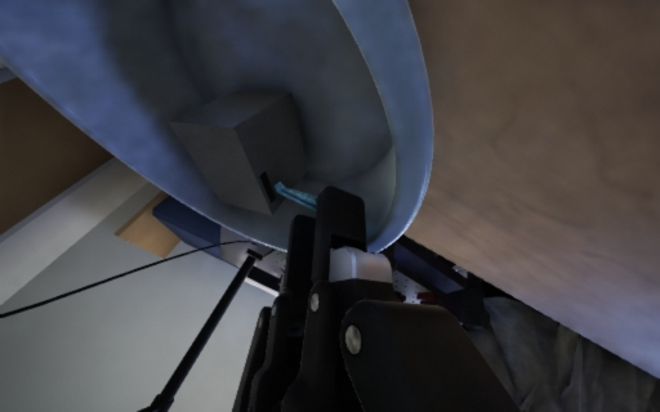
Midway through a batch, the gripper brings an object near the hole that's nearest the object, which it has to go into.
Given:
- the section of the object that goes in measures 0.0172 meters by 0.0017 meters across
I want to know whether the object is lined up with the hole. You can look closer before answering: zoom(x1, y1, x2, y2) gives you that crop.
zoom(240, 100, 370, 230)
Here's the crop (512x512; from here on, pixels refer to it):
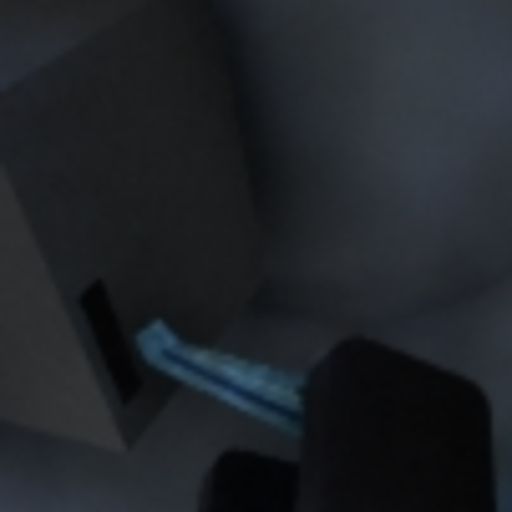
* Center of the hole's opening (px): (112, 345)
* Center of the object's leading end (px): (138, 339)
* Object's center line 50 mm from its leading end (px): (456, 475)
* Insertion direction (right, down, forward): [-0.92, -0.21, 0.32]
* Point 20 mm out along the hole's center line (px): (234, 372)
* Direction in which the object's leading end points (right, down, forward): [-0.88, -0.37, 0.30]
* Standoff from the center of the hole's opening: 2.8 mm
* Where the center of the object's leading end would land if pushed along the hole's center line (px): (122, 335)
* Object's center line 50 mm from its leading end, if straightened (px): (475, 410)
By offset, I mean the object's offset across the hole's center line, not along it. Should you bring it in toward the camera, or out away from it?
In toward the camera
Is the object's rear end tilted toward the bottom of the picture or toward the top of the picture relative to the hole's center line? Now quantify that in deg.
Down, 10 degrees
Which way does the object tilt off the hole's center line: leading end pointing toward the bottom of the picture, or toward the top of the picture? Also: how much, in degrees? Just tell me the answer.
Up, 10 degrees
